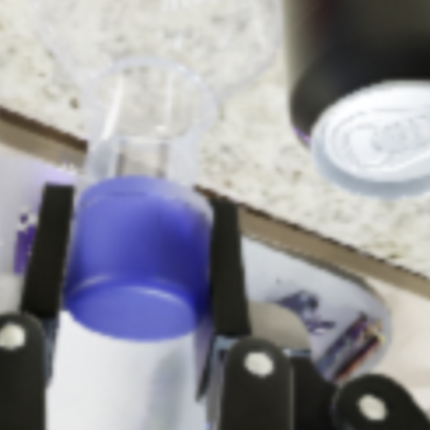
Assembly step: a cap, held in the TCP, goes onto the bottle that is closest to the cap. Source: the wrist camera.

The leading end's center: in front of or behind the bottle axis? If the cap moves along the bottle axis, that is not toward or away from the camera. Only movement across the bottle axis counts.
Behind
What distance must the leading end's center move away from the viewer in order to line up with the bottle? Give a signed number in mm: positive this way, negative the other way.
-7.1
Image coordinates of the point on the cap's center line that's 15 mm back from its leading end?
x=138, y=277
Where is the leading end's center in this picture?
x=144, y=213
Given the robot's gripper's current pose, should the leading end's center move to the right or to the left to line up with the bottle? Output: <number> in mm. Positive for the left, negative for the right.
1.3
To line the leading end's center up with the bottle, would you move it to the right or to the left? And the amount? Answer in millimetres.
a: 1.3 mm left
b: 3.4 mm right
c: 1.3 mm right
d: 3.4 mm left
a
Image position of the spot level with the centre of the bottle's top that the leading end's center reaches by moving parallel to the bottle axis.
x=146, y=190
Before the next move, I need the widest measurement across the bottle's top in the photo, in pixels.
114
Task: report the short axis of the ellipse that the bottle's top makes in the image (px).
72
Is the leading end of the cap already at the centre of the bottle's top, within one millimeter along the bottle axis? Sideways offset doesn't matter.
No
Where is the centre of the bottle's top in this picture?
x=141, y=170
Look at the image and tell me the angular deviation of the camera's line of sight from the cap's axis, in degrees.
60.0
